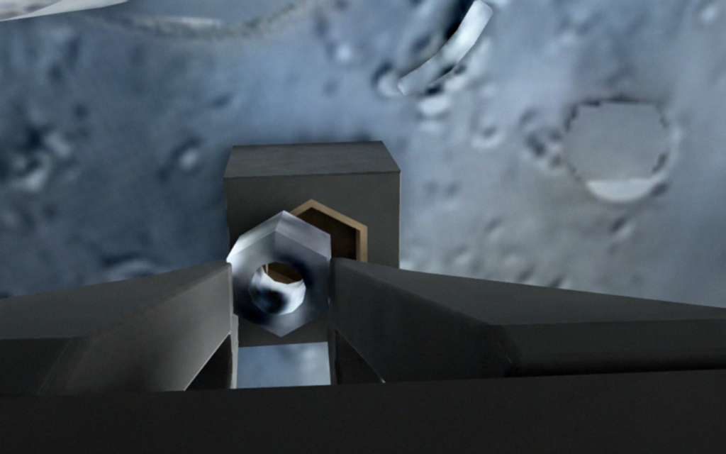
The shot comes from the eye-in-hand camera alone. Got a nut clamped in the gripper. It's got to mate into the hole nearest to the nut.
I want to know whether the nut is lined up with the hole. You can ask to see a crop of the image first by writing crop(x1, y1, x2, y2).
crop(150, 140, 400, 390)
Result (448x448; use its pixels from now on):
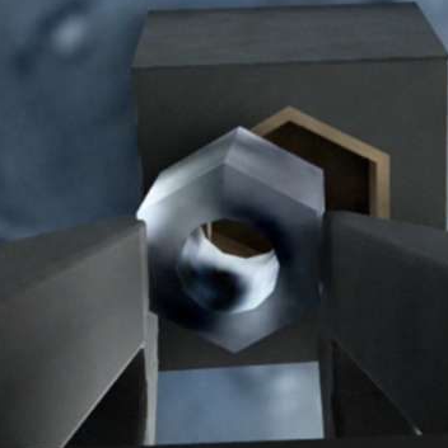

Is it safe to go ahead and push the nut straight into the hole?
No. Tilt the nut's back end 6 degrees to the right and 3 degrees further from the camera, pivoting on its leading end. Move the nut 4.5 mm to the right and 1.3 mm further from the camera. Then guide it straight in.
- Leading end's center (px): (244, 215)
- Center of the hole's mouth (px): (292, 212)
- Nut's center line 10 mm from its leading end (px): (230, 256)
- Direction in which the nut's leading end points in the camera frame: [0.00, -0.29, 0.96]
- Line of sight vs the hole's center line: 22 degrees
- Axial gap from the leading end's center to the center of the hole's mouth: 3.1 mm
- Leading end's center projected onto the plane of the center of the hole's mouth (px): (243, 203)
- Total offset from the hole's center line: 4.7 mm
